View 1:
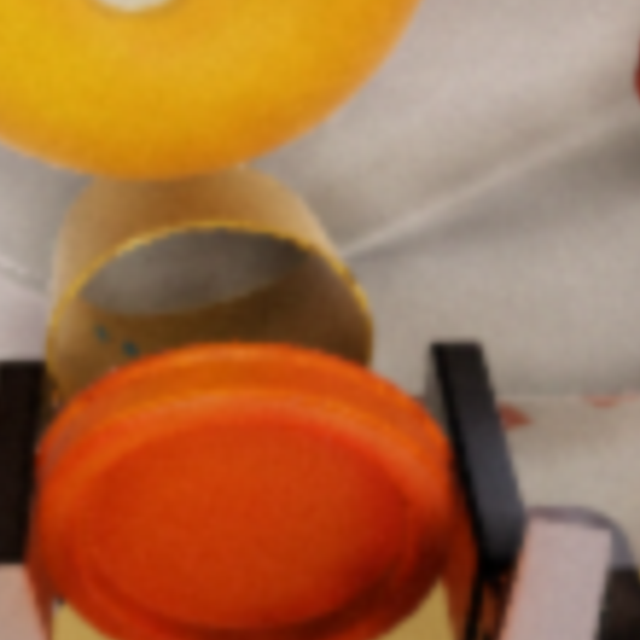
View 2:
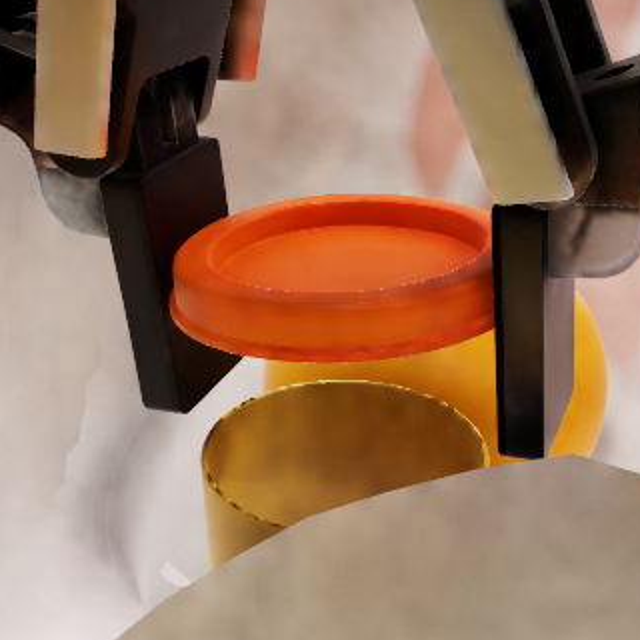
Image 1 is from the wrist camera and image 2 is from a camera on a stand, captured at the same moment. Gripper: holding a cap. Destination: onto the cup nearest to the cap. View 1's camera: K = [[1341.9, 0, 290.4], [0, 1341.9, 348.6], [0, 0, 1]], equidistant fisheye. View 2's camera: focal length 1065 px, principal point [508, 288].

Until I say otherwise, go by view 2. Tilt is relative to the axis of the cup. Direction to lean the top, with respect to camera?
Toward the camera.

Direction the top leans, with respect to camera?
Away from the camera.

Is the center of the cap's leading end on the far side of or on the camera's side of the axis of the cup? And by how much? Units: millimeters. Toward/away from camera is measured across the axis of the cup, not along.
Camera's side, 1 mm

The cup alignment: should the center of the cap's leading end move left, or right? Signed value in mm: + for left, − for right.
0

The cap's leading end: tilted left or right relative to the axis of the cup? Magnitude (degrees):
Right, 6°

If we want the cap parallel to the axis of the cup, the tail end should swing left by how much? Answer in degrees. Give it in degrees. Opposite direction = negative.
-6
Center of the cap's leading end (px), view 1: [245, 502]
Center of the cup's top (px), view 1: [213, 356]
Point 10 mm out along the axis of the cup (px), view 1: [221, 403]
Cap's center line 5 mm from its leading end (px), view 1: [245, 531]
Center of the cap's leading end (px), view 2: [353, 290]
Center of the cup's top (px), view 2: [348, 448]
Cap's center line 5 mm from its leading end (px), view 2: [350, 258]
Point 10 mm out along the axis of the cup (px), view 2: [349, 393]
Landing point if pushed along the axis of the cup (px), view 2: [351, 451]
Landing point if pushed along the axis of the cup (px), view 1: [218, 359]

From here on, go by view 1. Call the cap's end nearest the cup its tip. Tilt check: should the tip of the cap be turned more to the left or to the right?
left

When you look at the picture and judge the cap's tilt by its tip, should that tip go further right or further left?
The tip should go further left.

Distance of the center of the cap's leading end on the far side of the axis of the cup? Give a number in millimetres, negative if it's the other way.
1
